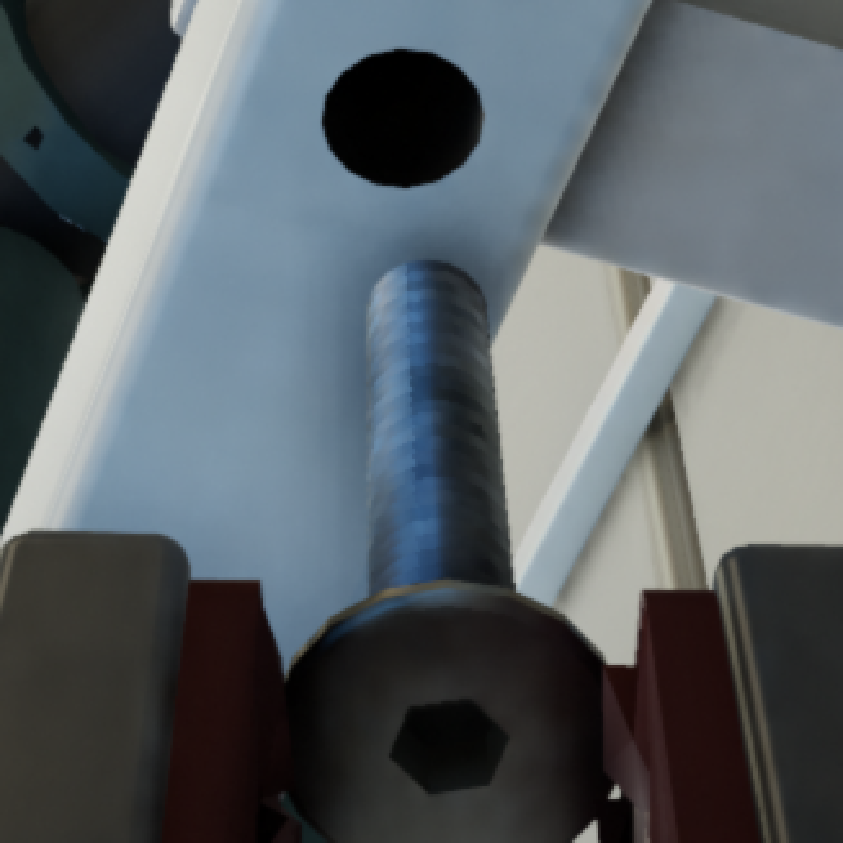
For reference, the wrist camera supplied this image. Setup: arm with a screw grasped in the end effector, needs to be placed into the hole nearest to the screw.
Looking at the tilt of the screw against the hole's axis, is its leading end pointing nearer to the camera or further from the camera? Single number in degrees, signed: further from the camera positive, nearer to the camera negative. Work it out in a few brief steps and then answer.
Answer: Leading end at (426, 306)
20 mm back along its center line: (442, 621)
If it were straight, that would be at (452, 679)
The difference has a component of 55.2 px nearer to the camera
At about 24.17 px/mm, that's 55.2 / 24.17 = 2.3 mm
Its rear end leans asin(2.3 / 20) = 7° that way, so its leading end points further from the camera
Answer: +7
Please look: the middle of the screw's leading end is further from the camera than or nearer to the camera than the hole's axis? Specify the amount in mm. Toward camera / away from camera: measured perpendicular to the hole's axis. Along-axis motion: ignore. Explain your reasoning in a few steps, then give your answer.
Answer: Leading end at (426, 306), hole at (403, 118)
Gap along the axis ≈ 2.4 mm
Pushed straight in, it lands at (424, 271)
Its miss has a component of 154.3 px further from the camera
Scale that way ≈ 21.09 px/mm
Offset = 154.3 / 21.09 = 7.3 mm
Answer: further, 7.3 mm
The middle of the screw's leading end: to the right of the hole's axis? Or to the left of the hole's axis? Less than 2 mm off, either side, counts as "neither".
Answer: neither
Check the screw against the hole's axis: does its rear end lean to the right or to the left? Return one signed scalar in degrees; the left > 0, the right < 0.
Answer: +1
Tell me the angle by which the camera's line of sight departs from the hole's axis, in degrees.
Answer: 31 deg
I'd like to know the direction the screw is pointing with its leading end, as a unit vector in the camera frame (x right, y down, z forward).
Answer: [0.02, -0.31, 0.95]
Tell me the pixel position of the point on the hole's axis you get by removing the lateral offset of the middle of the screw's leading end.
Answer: (405, 150)
